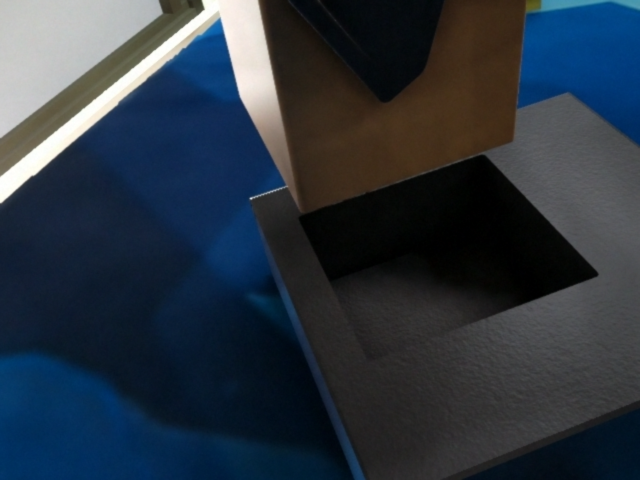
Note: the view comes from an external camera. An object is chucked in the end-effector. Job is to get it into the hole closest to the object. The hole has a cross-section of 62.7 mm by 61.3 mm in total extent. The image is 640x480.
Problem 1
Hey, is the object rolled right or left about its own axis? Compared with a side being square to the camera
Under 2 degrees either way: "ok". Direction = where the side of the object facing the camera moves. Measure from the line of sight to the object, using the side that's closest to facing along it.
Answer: Right
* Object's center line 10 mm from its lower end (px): (364, 88)
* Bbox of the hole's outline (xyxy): [297, 153, 600, 361]
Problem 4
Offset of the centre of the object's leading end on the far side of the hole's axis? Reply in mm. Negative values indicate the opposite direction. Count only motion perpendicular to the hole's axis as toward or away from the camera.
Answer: 26.6
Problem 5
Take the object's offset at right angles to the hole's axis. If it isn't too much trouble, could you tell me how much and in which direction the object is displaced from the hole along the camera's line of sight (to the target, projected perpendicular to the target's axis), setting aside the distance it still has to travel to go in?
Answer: 26.6 mm away from the camera
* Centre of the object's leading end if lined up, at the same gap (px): (427, 166)
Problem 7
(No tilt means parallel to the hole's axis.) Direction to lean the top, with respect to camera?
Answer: Away from the camera.
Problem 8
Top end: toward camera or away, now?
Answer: toward
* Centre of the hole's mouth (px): (434, 243)
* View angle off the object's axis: 54 degrees
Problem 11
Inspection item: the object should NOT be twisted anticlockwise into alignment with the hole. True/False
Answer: True
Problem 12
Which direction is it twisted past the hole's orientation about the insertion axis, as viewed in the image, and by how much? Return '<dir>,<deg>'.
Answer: counterclockwise,2
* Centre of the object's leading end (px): (367, 118)
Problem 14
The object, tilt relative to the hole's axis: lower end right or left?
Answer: Left
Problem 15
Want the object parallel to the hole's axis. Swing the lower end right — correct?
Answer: Yes
